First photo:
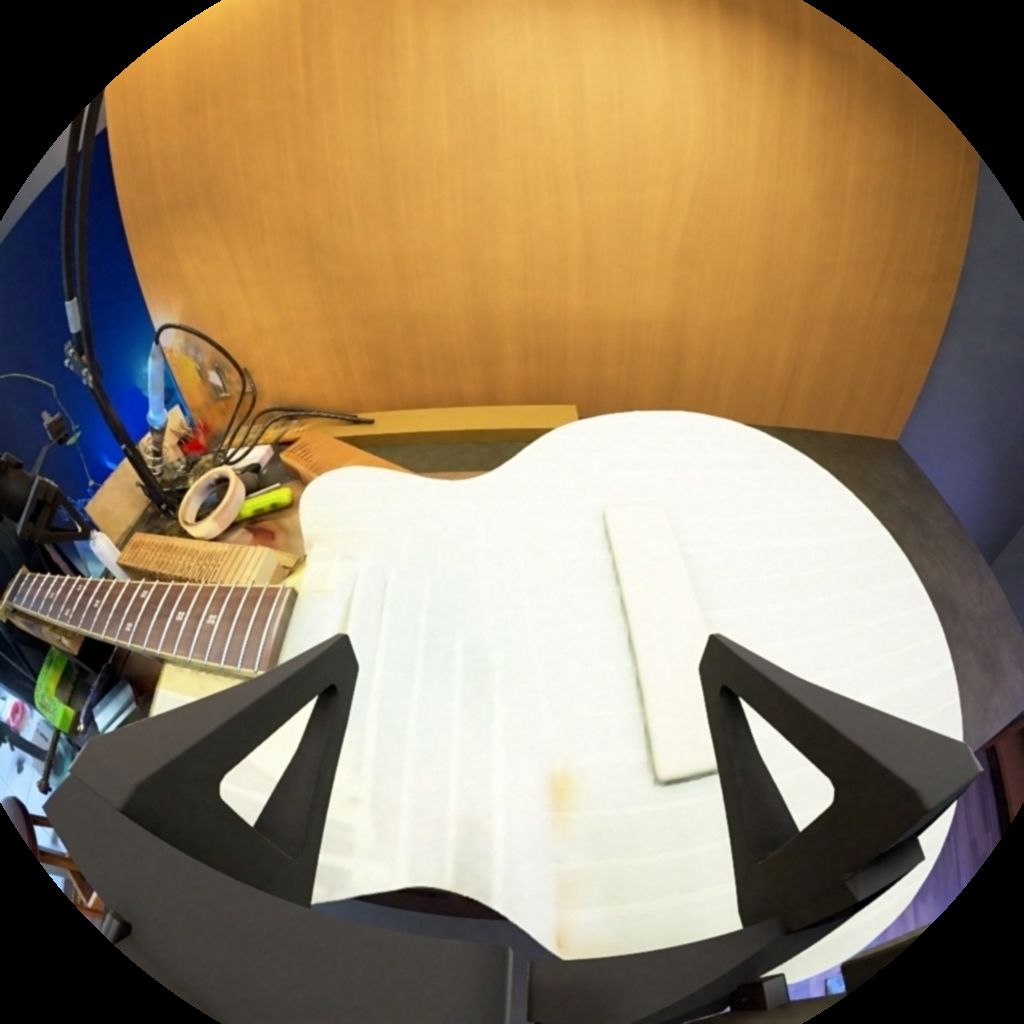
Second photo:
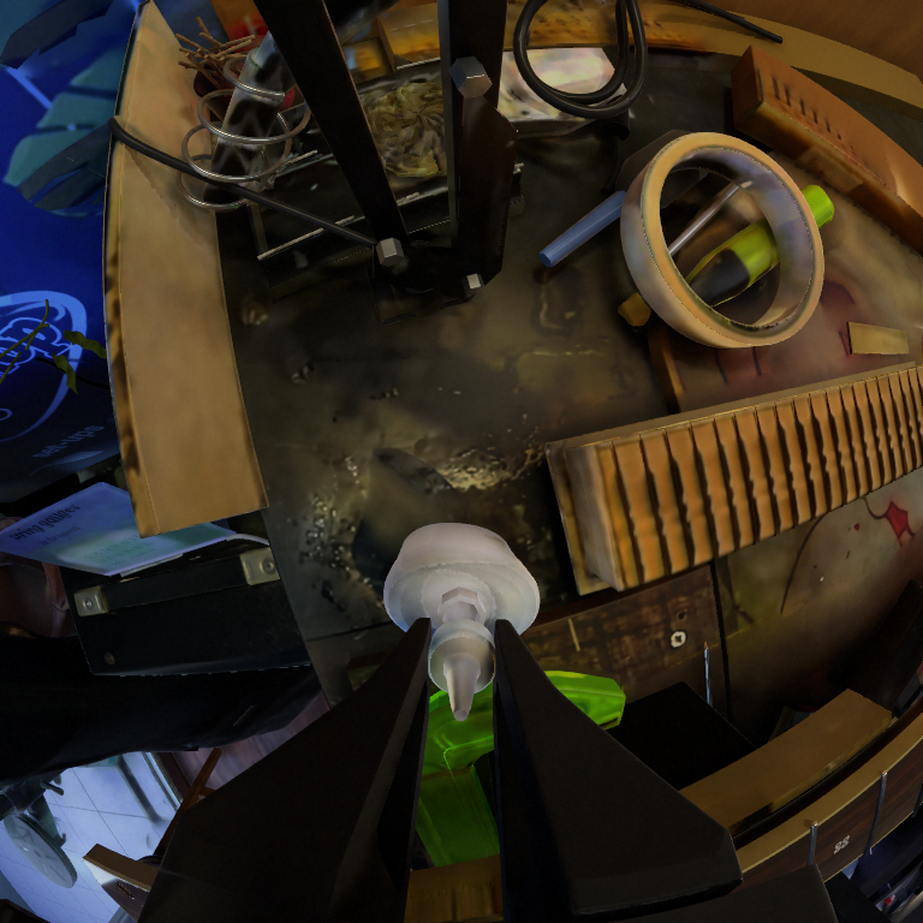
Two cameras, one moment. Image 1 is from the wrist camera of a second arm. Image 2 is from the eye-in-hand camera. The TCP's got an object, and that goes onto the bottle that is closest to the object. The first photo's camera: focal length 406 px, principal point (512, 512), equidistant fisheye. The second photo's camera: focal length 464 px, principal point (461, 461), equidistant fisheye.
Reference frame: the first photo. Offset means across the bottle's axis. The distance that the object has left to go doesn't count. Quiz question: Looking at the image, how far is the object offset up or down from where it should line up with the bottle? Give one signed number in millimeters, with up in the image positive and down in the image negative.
-8 mm
